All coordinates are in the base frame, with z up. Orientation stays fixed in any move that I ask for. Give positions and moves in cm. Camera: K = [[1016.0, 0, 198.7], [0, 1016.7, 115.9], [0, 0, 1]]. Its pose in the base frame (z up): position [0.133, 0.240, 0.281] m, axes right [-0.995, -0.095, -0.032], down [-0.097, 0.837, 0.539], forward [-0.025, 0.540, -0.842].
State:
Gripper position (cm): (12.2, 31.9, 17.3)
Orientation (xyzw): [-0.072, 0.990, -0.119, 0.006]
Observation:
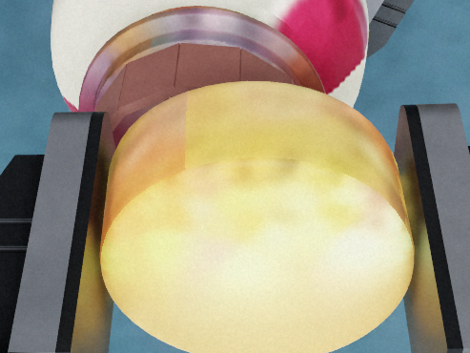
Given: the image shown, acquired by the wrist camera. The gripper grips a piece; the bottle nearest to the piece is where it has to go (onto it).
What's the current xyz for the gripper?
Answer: (12.2, 31.9, 17.3)

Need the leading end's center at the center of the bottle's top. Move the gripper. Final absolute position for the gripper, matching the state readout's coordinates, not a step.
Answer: (12.9, 32.3, 16.8)

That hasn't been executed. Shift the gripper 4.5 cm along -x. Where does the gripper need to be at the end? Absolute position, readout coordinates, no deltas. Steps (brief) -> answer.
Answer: Now at (12.2, 31.9, 17.3)
Move by (-4.5, 0.0, 0.0)
x: 12.2 - 4.5 = 7.7
y: 31.9 + 0.0 = 31.9
z: 17.3 + 0.0 = 17.3
Answer: (7.7, 31.9, 17.3)
